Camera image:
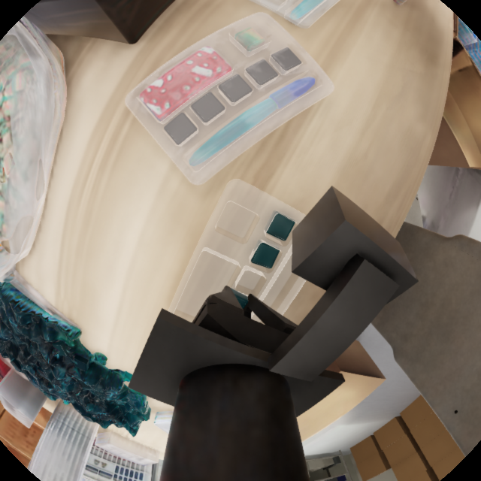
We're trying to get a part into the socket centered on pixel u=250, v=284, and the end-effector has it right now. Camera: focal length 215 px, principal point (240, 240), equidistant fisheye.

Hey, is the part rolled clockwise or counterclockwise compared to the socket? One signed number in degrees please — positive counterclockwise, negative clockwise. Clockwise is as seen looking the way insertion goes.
-3

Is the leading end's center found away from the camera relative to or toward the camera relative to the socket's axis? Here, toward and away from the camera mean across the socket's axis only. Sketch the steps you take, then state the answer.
Leading end at (233, 299), socket at (250, 284)
Gap along the axis ≈ 3.6 mm
Pushed straight in, it lands at (233, 297)
Its miss has a component of 10.1 px away from the camera
Scale that way ≈ 0.95 px/mm
Offset = 10.1 / 0.95 = 10.6 mm
Final answer: Away

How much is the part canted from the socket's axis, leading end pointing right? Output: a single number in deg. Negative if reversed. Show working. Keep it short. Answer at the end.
Leading end at (233, 299)
10 mm back along its center line: (232, 305)
If it were straight, that would be at (233, 305)
The difference has a component of 0.9 px left
At about 1.17 px/mm, that's 0.9 / 1.17 = 0.8 mm
Its rear end leans asin(0.8 / 10) = 5° that way, so its leading end points right
Final answer: 5

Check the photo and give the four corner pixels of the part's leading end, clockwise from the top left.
(228, 286), (248, 296), (237, 311), (217, 302)

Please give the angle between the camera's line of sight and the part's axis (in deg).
33°
